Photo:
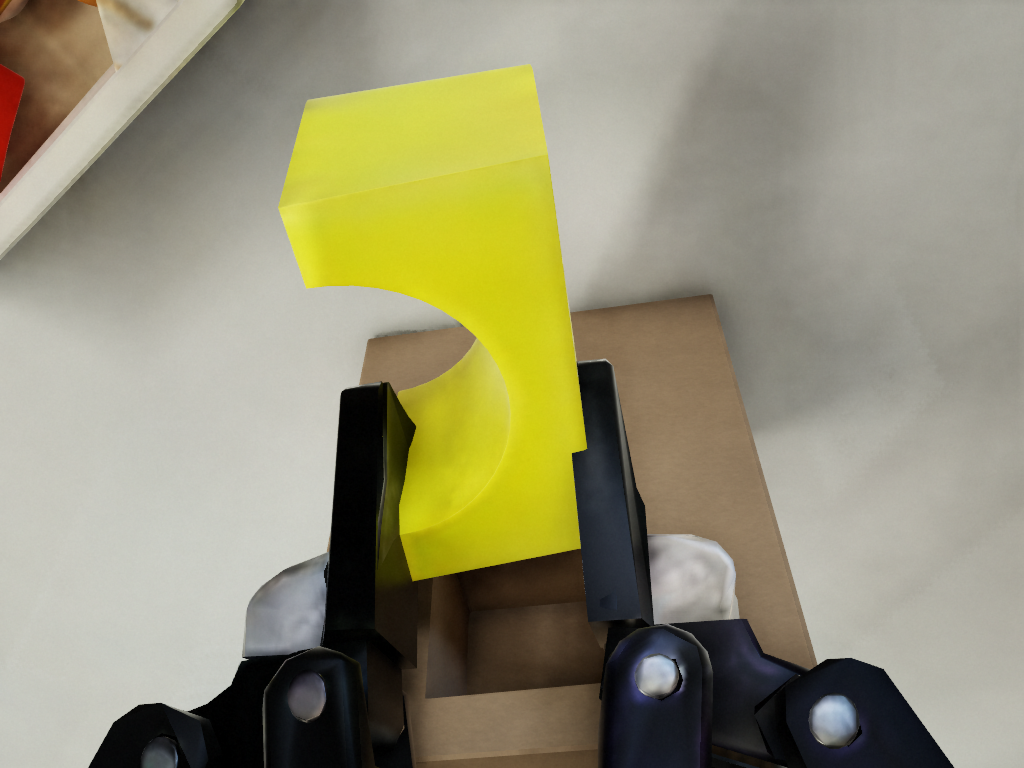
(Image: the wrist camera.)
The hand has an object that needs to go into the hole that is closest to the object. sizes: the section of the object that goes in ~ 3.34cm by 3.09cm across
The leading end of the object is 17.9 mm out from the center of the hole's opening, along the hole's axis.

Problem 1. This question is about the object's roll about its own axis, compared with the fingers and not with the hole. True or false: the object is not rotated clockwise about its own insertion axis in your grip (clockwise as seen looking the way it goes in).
True
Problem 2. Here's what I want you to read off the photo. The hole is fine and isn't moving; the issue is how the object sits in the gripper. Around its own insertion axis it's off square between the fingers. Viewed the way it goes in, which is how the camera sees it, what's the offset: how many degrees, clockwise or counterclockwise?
6 degrees counterclockwise
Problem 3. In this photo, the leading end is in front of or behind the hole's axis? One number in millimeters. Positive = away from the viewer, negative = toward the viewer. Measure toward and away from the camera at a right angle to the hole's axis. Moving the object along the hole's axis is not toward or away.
9.0
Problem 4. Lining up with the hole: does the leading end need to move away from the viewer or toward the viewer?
toward
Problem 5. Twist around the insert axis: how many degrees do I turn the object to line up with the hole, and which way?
6°, clockwise
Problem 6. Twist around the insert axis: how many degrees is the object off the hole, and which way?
6°, counterclockwise
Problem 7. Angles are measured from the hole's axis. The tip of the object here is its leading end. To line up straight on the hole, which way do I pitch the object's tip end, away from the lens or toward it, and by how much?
Away from the lens, 5°
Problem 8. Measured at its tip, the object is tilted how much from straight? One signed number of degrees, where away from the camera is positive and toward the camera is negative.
-5°
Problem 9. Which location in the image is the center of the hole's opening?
(521,595)
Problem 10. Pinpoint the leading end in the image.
(504,485)
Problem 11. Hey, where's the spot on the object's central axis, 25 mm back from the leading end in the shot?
(477,363)
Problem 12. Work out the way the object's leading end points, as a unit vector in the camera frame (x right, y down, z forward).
[0.15, 0.78, 0.61]
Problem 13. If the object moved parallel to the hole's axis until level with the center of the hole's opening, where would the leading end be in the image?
(521,550)
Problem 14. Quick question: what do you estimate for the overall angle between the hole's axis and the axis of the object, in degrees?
5°
